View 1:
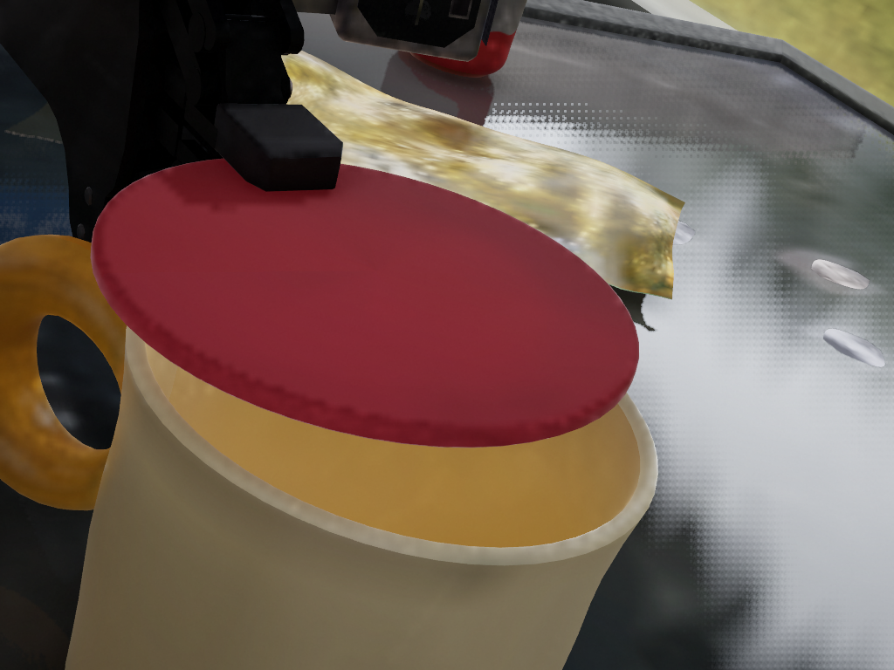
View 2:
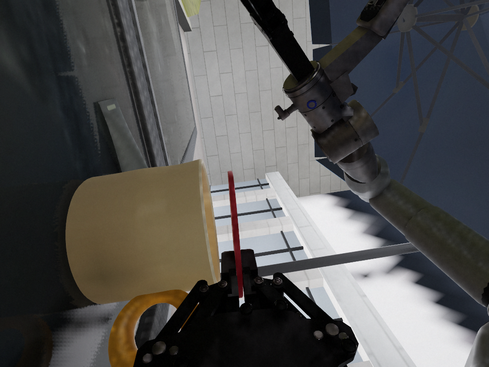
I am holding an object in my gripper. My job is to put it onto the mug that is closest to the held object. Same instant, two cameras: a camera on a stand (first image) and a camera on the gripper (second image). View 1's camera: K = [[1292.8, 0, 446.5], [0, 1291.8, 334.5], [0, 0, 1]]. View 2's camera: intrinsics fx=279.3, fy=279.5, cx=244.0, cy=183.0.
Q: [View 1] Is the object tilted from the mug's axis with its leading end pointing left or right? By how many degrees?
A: 3° right

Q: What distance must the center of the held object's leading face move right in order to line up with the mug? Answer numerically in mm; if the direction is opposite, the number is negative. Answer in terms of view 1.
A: +9.6

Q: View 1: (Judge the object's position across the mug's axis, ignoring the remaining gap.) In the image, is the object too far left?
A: Yes
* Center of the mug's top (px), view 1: (403, 374)
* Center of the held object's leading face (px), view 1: (371, 289)
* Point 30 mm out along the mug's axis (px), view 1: (457, 218)
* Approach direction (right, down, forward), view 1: [-0.30, 0.84, 0.45]
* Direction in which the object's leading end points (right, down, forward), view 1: [-0.24, 0.85, 0.46]
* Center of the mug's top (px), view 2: (211, 221)
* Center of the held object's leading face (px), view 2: (232, 232)
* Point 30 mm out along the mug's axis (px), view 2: (252, 215)
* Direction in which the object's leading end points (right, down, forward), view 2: [-0.99, 0.08, -0.06]
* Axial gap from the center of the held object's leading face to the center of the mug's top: 13.9 mm
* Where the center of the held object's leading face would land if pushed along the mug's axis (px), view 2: (213, 235)
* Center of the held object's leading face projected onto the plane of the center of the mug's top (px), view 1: (349, 359)
